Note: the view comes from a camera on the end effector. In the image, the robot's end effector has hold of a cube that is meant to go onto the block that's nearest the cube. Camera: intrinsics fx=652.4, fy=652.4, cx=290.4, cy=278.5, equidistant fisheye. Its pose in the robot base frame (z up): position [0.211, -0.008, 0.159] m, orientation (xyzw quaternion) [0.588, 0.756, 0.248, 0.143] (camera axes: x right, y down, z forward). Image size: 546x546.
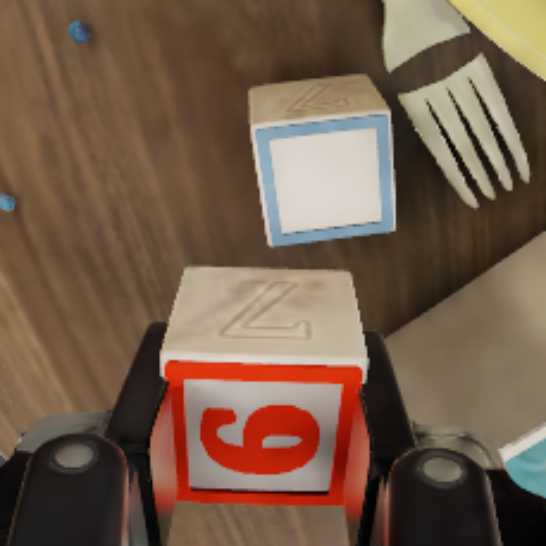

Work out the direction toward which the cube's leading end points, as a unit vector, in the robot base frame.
[0.08, 0.09, -0.99]
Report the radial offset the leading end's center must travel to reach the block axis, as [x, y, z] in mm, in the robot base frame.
[-21.5, 9.9, 0.0]
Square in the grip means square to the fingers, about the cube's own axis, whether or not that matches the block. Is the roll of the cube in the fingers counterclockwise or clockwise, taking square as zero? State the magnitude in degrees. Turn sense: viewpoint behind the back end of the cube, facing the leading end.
counterclockwise, 0.4°
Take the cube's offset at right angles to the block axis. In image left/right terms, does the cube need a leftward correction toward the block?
No
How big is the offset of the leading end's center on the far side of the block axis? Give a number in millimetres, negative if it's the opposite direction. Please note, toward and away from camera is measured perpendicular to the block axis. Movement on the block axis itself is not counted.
+15.7
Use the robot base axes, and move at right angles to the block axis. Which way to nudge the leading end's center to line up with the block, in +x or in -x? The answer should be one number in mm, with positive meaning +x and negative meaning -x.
-21.5
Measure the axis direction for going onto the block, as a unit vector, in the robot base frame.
[0.00, 0.00, -1.00]
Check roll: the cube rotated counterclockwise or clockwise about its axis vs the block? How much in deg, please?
clockwise, 9.2°
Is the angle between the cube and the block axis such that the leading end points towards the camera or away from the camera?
away
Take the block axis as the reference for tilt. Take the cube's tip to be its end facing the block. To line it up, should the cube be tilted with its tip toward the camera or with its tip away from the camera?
Tilt it 6.4° with its tip toward the camera.
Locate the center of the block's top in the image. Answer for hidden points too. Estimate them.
(328, 183)
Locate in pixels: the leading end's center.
(265, 337)
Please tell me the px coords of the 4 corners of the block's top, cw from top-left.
(253, 130), (389, 113), (394, 231), (271, 248)
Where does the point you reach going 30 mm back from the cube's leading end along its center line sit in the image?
(261, 441)
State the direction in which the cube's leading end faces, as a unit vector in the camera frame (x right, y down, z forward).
[-0.02, -0.46, 0.89]
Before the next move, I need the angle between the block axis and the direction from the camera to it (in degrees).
25.8°
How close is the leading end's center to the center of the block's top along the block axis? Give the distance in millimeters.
29.6 mm
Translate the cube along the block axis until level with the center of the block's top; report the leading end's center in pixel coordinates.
(259, 257)
